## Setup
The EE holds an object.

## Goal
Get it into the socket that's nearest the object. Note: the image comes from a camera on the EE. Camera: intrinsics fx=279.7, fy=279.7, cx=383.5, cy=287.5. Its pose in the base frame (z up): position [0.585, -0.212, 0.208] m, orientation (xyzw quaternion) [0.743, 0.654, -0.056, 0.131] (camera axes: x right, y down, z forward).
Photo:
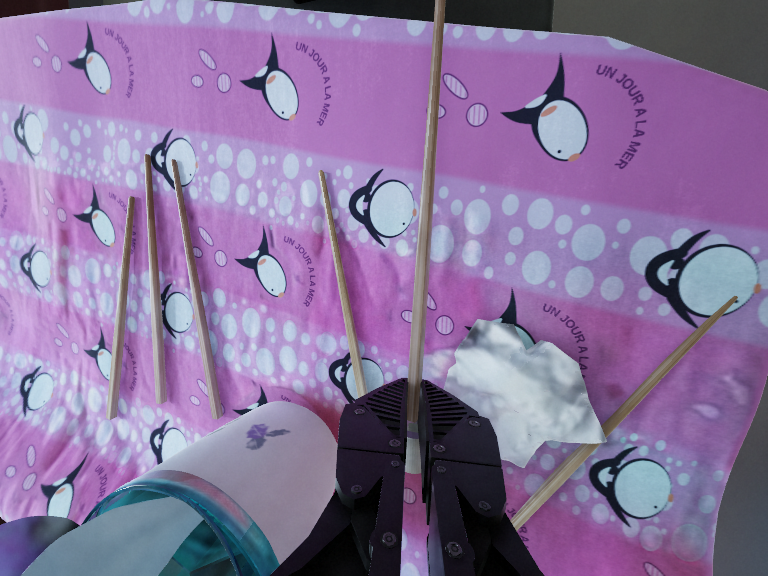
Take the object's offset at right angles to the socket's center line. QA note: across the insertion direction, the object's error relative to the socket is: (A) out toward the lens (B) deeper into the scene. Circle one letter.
B
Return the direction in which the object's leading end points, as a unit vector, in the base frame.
[0.98, -0.19, -0.01]
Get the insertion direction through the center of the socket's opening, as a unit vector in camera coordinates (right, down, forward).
[-0.03, 0.99, 0.13]
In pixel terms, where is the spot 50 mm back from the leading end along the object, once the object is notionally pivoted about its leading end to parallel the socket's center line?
x=416, y=342
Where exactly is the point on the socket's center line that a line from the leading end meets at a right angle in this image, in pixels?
x=414, y=423
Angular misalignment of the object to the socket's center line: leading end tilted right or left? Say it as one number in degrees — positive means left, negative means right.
1
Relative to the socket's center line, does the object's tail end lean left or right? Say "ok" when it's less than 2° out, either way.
ok
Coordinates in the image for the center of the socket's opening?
x=414, y=427
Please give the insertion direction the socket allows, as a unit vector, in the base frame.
[0.98, -0.18, 0.00]
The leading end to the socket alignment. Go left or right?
right
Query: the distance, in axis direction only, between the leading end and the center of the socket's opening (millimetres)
2.9 mm
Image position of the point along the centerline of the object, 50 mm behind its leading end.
x=417, y=343
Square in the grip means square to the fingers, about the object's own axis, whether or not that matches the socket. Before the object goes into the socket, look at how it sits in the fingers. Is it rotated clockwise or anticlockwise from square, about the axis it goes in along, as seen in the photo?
It's rotated clockwise from square.
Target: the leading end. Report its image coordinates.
x=412, y=421
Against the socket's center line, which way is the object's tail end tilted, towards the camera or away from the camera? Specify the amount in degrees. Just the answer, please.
towards, 1°
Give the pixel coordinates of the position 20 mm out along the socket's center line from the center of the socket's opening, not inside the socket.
x=415, y=396
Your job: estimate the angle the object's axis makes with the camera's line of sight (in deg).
56°
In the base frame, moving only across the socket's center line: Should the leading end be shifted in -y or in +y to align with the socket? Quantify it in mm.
+y, 1.7 mm
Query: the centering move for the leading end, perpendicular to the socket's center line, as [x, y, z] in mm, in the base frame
[0.3, 1.7, 1.5]
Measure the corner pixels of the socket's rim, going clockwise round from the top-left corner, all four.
x=408, y=422, x=421, y=424, x=420, y=433, x=406, y=430
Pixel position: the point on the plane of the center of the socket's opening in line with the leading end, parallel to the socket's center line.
x=411, y=425
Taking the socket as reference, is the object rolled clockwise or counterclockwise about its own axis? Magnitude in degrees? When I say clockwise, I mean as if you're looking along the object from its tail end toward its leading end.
Hard to tell from this view: probably between 29° clockwise and 4° counterclockwise. A closer look or another angle would help.
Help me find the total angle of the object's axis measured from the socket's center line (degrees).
1°
